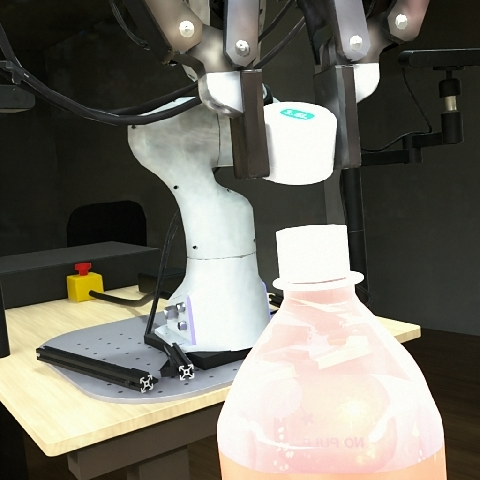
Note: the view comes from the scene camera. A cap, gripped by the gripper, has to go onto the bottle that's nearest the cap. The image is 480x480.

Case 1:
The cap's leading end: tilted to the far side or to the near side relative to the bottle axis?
Far side
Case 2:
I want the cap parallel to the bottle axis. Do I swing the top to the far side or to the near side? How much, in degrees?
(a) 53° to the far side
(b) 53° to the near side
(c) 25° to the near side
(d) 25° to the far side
d
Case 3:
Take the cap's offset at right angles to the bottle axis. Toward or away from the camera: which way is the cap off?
Away from the camera
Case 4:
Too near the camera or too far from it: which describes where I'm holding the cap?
Too far from it.
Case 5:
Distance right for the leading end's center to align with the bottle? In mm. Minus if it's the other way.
5.4
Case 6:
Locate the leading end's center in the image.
(291, 167)
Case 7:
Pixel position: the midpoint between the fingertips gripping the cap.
(296, 175)
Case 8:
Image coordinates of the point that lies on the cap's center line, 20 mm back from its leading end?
(296, 118)
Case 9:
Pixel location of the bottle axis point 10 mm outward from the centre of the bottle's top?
(308, 201)
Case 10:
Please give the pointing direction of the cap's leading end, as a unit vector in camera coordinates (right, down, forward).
[-0.04, 0.85, 0.53]
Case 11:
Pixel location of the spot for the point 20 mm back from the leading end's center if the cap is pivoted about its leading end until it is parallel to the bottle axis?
(287, 115)
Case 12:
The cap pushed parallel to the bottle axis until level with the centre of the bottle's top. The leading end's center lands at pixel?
(296, 226)
